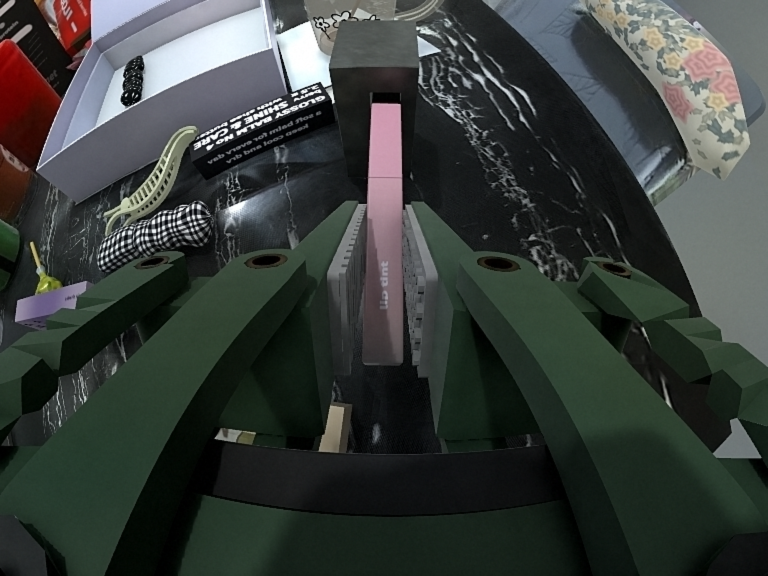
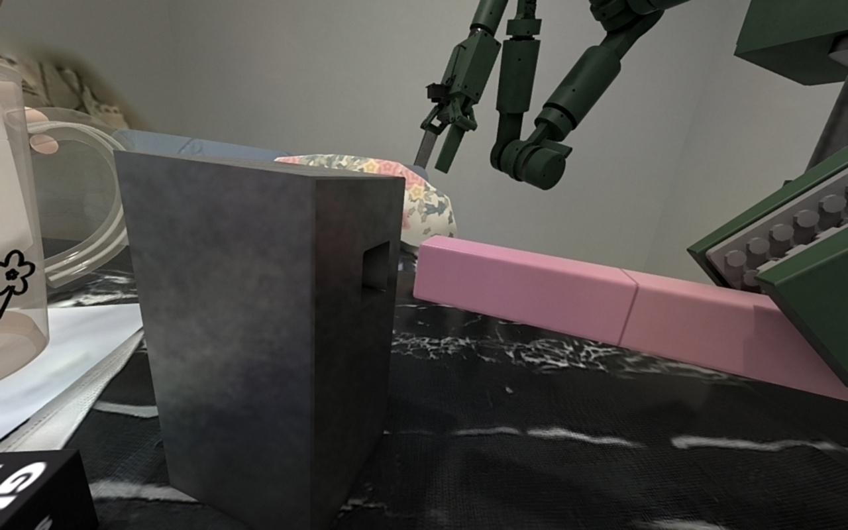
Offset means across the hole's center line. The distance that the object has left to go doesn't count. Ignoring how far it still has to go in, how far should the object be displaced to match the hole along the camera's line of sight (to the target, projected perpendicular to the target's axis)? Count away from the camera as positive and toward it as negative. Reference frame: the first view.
+4.7 mm
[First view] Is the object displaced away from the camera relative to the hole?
No
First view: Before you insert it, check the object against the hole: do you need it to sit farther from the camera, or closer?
Farther
